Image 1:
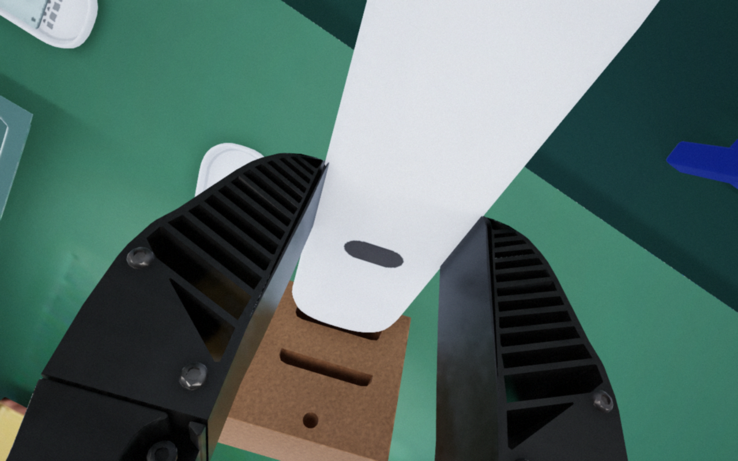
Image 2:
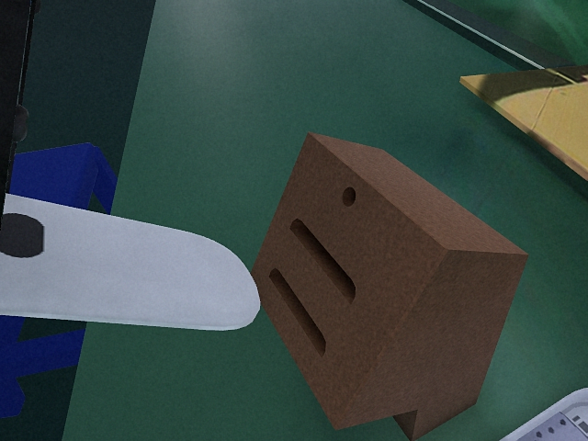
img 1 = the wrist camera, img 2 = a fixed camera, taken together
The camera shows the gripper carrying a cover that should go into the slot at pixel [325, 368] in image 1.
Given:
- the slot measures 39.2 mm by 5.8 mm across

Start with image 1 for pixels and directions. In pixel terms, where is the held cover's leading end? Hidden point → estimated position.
(335, 321)
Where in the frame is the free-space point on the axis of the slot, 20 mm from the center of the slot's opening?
(333, 346)
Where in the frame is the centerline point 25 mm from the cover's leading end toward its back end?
(349, 295)
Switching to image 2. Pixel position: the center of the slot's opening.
(320, 255)
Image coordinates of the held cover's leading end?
(251, 281)
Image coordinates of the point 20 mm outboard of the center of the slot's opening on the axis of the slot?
(266, 253)
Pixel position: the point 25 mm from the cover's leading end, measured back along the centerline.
(169, 269)
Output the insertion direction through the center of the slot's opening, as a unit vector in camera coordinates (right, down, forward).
[0.82, 0.08, 0.57]
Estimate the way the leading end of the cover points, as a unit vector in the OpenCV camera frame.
[0.79, 0.21, 0.58]
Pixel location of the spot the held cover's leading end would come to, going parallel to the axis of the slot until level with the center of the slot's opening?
(312, 281)
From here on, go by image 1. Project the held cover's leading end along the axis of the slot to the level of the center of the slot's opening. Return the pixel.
(326, 347)
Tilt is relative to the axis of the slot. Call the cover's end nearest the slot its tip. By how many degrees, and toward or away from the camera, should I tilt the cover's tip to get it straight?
7 degrees, toward the camera.
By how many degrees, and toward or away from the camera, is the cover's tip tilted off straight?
7 degrees, away from the camera.
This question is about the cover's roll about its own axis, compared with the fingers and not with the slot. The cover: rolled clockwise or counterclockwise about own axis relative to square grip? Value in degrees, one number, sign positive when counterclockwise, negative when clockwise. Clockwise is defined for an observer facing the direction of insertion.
1
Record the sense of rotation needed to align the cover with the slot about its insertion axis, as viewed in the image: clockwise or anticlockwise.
clockwise
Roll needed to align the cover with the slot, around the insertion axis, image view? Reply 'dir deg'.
cw 2
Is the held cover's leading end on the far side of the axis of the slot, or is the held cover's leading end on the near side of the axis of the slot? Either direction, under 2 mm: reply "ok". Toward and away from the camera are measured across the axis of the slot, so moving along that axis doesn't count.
Far side
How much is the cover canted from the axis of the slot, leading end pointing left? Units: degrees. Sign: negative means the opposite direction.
3
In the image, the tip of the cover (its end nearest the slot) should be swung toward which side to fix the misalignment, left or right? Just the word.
right
